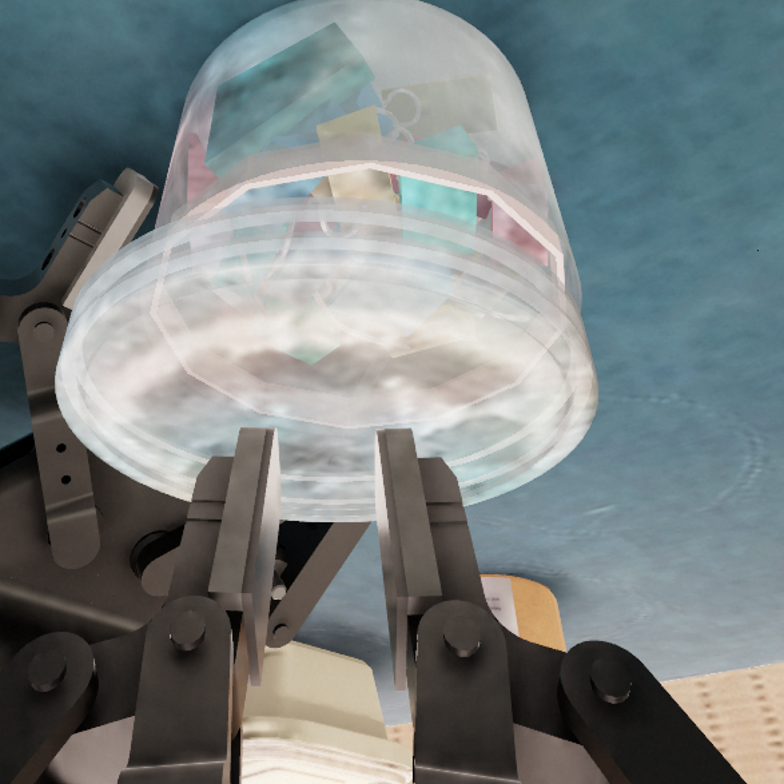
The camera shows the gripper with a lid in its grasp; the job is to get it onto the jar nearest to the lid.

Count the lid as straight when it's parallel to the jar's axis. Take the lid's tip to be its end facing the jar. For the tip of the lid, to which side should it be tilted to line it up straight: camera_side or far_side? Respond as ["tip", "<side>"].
["tip", "far_side"]
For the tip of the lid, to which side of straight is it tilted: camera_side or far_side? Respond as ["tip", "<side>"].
["tip", "camera_side"]
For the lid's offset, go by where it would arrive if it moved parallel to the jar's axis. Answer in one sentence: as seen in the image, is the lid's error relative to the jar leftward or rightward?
Its error is leftward.
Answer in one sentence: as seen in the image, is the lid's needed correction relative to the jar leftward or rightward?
Its needed correction is rightward.
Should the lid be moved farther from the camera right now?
Yes
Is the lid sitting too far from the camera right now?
No
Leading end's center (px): [323, 366]
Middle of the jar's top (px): [360, 317]
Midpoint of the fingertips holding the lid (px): [327, 489]
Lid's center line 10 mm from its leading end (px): [323, 411]
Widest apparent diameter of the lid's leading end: 515 px
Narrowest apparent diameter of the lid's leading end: 275 px
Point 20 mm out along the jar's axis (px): [362, 395]
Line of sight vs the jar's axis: 52°
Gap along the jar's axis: 17.9 mm
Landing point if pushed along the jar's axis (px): [324, 297]
